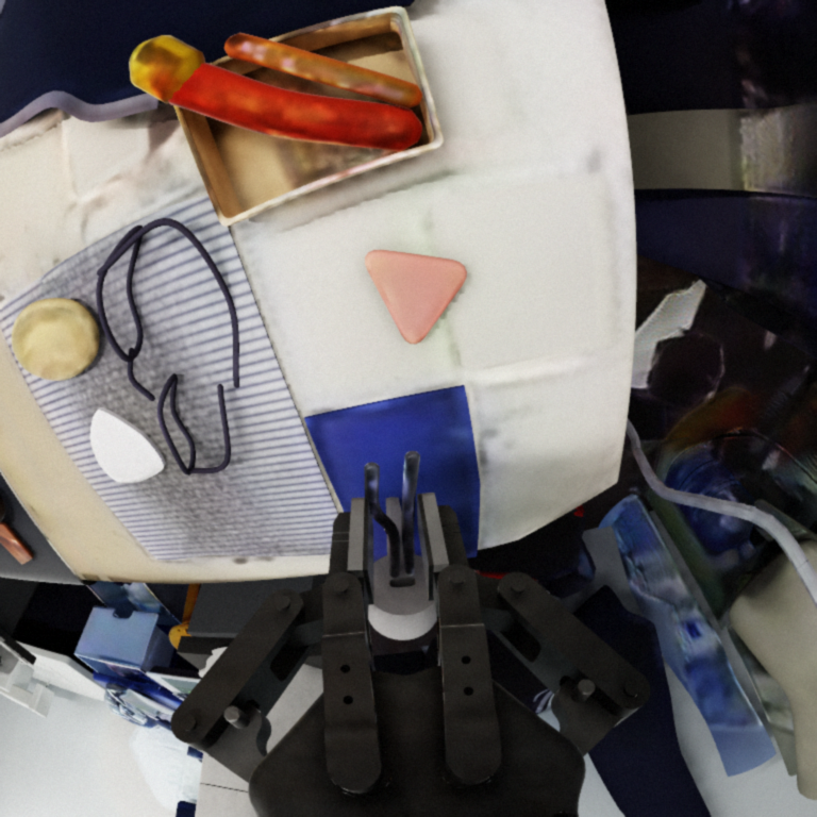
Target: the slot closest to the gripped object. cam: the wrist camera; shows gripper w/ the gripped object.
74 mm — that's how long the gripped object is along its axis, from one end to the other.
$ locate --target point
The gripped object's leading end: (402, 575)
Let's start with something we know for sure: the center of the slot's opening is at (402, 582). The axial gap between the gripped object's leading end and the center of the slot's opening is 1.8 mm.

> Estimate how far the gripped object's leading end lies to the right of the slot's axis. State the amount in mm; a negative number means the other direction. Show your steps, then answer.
Leading end at (402, 575), slot at (402, 582)
Gap along the axis ≈ 1.8 mm
Pushed straight in, it lands at (402, 577)
Its miss has a component of 0.3 px to the left
Scale that way ≈ 2.11 px/mm
Offset = 0.3 / 2.11 = 0.1 mm
So: -0.1
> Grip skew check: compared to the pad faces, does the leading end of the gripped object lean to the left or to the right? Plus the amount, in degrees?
Left, 2°
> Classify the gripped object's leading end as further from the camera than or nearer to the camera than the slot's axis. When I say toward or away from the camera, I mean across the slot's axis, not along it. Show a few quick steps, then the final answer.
Leading end at (402, 575), slot at (402, 582)
Gap along the axis ≈ 1.8 mm
Pushed straight in, it lands at (402, 577)
Its miss has a component of 5.2 px further from the camera
Scale that way ≈ 1.7 px/mm
Offset = 5.2 / 1.7 = 3.1 mm
So: Further
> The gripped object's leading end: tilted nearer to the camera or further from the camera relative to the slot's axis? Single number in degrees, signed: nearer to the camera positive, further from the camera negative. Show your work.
Leading end at (402, 575)
50 mm back along its center line: (401, 501)
If it were straight, that would be at (402, 502)
The difference has a component of 0.6 px further from the camera
At about 1.81 px/mm, that's 0.6 / 1.81 = 0.3 mm
Its tail end leans asin(0.3 / 50) = 0° that way
So: 0
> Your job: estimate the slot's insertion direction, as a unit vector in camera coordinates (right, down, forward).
[-0.01, 0.85, 0.53]
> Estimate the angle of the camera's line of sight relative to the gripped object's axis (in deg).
35°
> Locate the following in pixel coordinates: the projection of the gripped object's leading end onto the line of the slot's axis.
(402, 580)
